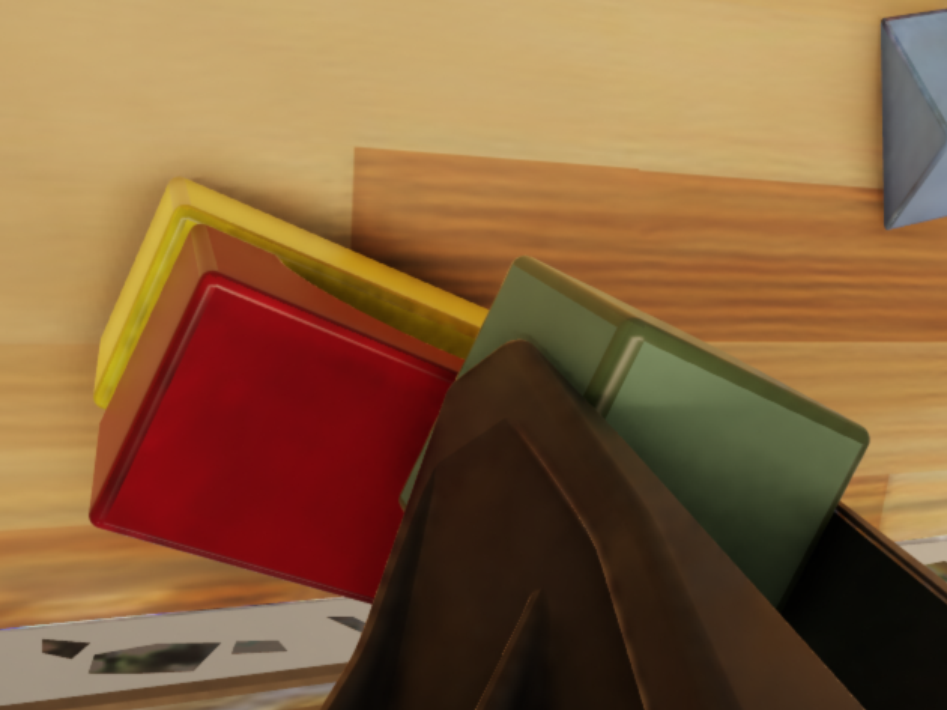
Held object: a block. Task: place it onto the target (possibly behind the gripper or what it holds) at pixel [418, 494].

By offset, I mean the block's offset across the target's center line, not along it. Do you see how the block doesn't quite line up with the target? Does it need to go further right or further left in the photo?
It needs to go further left.

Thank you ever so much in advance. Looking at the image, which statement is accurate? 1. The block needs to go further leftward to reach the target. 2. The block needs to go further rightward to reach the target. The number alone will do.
1

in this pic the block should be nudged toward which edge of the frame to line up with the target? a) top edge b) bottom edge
b

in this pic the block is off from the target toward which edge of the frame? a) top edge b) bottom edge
a

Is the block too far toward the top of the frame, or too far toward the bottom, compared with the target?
Too far toward the top
